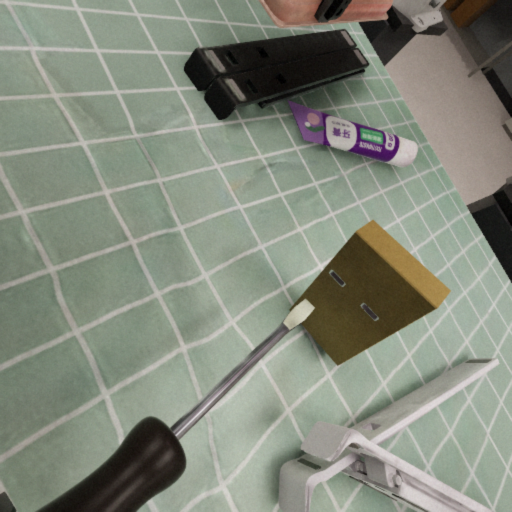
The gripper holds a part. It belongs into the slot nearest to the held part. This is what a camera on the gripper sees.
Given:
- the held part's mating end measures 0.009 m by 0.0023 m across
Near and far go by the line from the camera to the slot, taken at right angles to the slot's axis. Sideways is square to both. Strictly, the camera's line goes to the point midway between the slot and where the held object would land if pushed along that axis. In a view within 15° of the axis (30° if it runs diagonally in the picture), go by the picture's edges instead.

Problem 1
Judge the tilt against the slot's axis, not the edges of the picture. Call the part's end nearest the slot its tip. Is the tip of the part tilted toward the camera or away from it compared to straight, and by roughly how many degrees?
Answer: Away from the camera, 6°
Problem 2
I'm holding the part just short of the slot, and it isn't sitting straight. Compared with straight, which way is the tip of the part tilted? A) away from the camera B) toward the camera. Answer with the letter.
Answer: A
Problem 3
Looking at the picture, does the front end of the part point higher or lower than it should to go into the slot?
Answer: higher
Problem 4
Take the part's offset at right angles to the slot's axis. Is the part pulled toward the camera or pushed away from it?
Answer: pushed
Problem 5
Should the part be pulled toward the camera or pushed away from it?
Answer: pulled
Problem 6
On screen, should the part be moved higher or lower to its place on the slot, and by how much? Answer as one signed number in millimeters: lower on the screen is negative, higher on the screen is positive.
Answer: +1.7 mm
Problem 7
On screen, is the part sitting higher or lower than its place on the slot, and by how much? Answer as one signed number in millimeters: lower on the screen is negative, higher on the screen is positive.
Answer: -1.7 mm
